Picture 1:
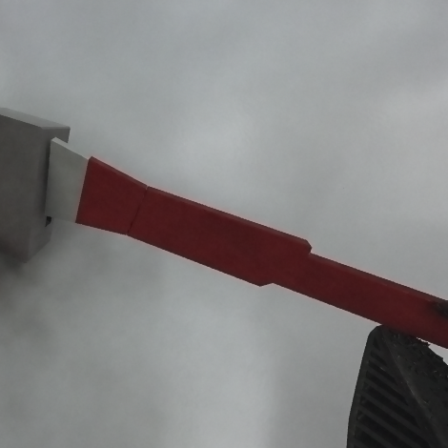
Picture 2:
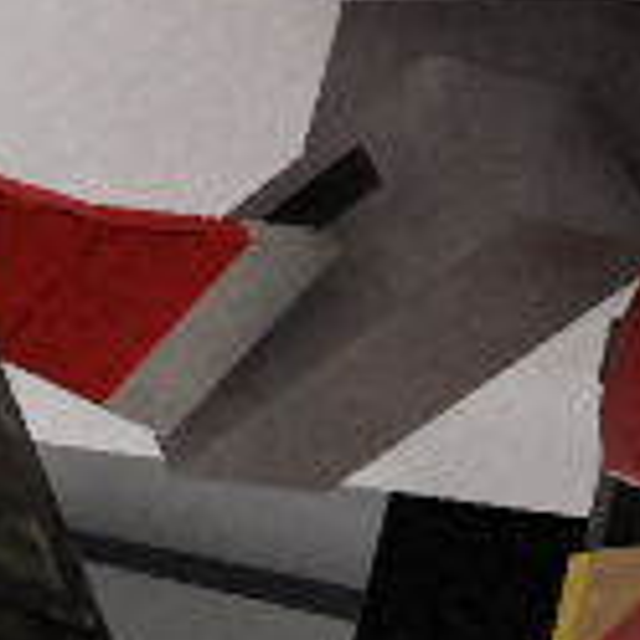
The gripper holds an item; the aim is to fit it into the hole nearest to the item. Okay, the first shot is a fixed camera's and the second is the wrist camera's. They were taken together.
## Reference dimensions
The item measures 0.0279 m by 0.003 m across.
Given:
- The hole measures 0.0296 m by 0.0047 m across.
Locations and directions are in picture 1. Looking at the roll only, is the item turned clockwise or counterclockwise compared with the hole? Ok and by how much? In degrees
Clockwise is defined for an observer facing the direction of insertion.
Counterclockwise, 11 degrees

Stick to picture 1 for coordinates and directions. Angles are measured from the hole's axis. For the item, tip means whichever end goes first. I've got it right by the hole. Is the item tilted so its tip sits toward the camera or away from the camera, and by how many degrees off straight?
Tip toward the camera, 4°

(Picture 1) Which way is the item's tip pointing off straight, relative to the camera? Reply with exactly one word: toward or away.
toward

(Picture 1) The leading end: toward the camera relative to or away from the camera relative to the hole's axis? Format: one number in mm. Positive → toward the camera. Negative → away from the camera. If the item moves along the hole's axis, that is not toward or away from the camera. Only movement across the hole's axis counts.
8.8

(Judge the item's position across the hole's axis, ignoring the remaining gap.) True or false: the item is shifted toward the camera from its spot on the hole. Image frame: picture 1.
True

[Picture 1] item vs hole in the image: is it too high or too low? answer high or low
high

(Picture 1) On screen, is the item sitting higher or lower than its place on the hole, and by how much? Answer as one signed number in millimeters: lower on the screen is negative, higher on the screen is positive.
+2.9 mm
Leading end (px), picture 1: (49, 180)
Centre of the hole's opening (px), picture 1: (53, 191)
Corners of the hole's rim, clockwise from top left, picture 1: (57, 151), (63, 149), (50, 222), (45, 227)
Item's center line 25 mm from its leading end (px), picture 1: (121, 206)
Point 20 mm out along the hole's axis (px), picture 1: (103, 209)
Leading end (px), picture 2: (245, 335)
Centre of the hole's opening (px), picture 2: (265, 243)
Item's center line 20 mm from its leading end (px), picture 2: (112, 299)
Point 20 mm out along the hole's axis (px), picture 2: (135, 217)
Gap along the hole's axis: 1.0 mm
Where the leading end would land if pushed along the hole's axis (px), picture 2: (252, 336)
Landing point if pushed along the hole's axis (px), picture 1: (46, 179)
